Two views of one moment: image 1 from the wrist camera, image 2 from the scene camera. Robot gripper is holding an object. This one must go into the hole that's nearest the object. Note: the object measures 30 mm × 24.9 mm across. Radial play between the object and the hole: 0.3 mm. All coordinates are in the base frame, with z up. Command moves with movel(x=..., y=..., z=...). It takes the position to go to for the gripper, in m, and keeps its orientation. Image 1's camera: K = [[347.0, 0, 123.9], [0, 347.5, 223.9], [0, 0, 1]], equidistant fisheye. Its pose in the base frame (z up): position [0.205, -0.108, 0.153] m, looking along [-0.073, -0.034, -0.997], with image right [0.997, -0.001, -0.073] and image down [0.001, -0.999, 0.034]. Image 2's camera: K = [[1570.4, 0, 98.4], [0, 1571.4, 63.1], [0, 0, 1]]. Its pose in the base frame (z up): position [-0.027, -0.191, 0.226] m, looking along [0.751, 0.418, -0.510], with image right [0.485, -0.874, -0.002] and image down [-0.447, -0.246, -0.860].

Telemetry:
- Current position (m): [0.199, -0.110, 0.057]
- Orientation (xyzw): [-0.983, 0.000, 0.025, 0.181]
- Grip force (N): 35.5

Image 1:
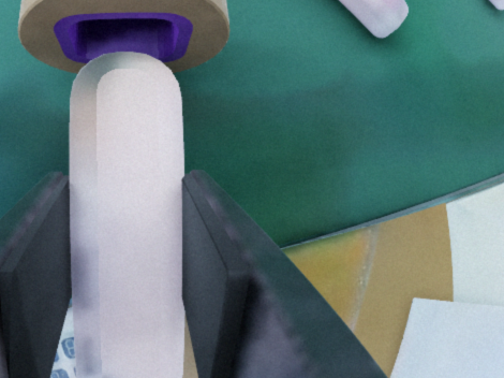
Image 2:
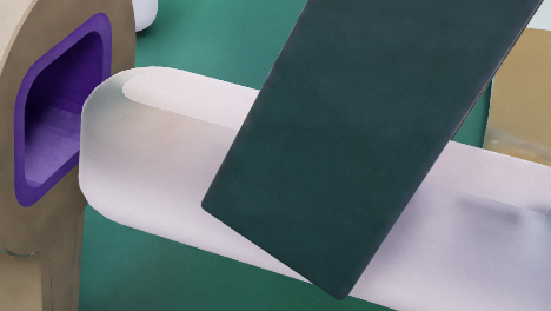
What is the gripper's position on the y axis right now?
-0.110 m
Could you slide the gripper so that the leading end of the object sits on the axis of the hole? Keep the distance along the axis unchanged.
movel(x=0.199, y=-0.110, z=0.060)
